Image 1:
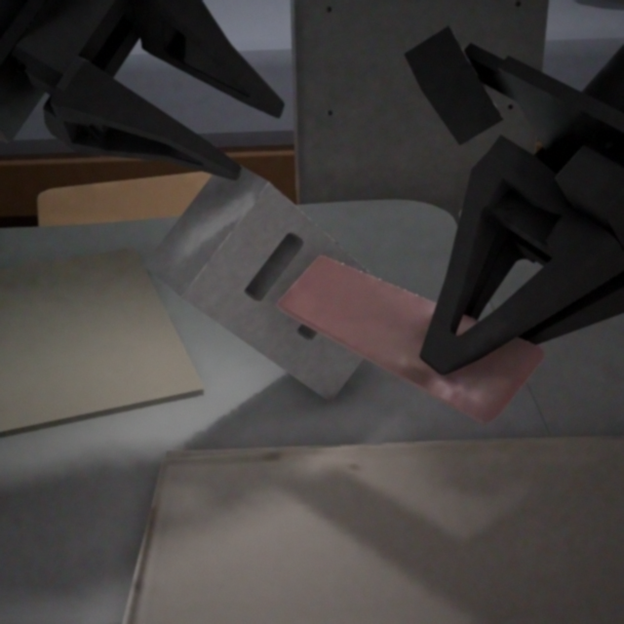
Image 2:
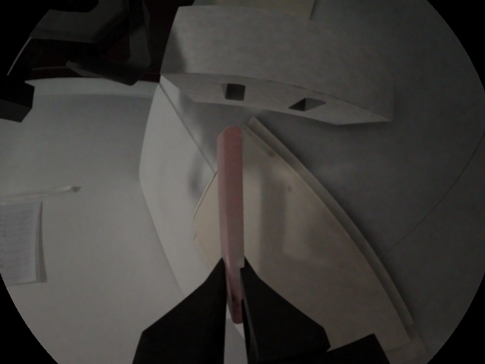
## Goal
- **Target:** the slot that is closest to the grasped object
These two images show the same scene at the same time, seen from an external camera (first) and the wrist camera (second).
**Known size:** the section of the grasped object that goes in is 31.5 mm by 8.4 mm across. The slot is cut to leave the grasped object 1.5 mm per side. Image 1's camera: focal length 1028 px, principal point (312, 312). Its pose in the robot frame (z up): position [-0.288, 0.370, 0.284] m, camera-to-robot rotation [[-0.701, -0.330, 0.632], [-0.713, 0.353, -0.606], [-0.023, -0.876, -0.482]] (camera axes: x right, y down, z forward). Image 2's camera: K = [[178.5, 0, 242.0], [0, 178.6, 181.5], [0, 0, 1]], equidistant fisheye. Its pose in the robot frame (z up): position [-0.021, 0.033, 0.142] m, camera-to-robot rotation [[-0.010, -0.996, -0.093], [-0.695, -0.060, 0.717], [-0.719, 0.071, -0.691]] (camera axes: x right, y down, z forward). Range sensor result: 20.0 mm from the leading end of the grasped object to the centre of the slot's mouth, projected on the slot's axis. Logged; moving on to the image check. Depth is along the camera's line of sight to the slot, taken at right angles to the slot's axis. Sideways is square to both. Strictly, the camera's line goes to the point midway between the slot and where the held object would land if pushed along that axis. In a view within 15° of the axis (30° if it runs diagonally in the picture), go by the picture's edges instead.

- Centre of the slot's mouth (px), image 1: (274, 266)
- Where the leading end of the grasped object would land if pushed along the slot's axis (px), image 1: (274, 265)
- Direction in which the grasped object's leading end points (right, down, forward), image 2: [-0.01, -0.99, -0.11]
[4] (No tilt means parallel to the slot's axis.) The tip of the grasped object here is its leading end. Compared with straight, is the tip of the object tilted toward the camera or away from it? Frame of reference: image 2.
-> The tip is tilted 8° away from the camera.
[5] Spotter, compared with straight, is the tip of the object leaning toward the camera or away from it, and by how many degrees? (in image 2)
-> Away from the camera, 8°
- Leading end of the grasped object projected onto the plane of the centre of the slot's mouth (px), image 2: (232, 92)
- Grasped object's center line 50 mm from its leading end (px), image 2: (229, 223)
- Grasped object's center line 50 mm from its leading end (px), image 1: (385, 323)
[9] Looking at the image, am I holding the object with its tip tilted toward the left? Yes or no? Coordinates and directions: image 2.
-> Yes
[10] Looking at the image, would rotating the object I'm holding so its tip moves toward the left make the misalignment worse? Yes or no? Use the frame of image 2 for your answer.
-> Yes
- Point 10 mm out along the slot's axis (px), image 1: (286, 275)
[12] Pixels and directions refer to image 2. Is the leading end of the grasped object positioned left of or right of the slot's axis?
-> Left
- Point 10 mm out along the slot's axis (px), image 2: (231, 111)
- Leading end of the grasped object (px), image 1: (298, 281)
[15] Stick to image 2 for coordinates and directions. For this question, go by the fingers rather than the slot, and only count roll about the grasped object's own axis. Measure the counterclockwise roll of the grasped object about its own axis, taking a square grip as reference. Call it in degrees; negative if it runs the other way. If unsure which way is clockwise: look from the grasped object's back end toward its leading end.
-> -12
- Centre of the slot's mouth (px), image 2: (233, 93)
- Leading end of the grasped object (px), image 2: (227, 129)
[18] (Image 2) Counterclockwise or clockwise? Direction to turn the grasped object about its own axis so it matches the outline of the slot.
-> Counterclockwise
